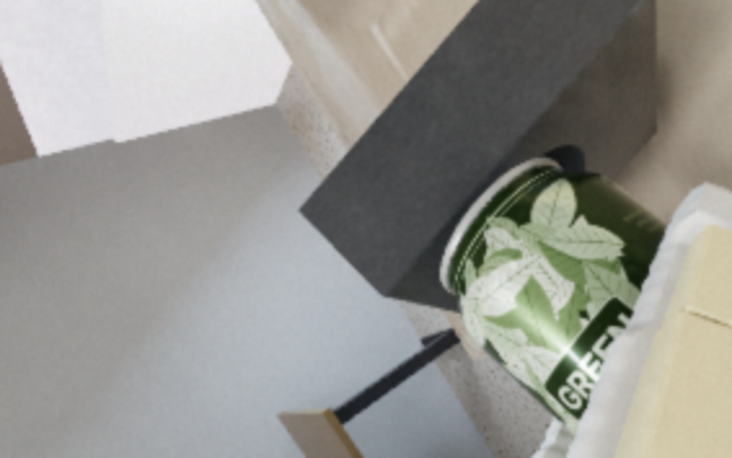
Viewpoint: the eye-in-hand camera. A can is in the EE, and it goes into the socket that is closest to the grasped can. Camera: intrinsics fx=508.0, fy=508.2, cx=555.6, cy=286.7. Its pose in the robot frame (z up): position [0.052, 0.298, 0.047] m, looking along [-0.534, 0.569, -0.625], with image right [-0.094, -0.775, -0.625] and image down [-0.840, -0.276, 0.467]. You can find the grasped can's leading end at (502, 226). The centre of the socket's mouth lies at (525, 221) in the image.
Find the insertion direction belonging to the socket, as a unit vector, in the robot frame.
[0.49, 0.87, 0.00]
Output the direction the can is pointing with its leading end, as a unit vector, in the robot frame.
[0.48, 0.88, 0.02]
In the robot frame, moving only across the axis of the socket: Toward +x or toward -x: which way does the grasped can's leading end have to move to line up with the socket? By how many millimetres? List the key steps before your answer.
Move toward the bottom of the picture ≈ -7.0 mm, along [-0.59, 0.33, 0.74]
Move away from the viewer ≈ 30.5 mm, along [-0.65, 0.36, -0.67]
x: -7.0 × -0.59 + 30.5 × -0.65 = -15.7 mm
Answer: -x, 15.7 mm
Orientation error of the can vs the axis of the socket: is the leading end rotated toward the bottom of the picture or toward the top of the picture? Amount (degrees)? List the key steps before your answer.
Leading end at (502, 226)
50 mm back along its center line: (618, 326)
If it were straight, that would be at (616, 328)
The difference has a component of 3.3 px toward the top of the picture
At about 3.27 px/mm, that's 3.3 / 3.27 = 1.0 mm
Its rear end leans asin(1.0 / 50) = 1° that way, so its leading end points toward the bottom of the picture
Answer: down, 1°
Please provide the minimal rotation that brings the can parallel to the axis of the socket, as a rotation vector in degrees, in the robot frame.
[-1, 1, 0]
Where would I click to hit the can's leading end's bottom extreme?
(449, 289)
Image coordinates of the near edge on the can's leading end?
(472, 203)
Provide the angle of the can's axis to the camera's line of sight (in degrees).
68°
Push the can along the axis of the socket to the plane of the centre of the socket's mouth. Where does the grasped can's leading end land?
(487, 213)
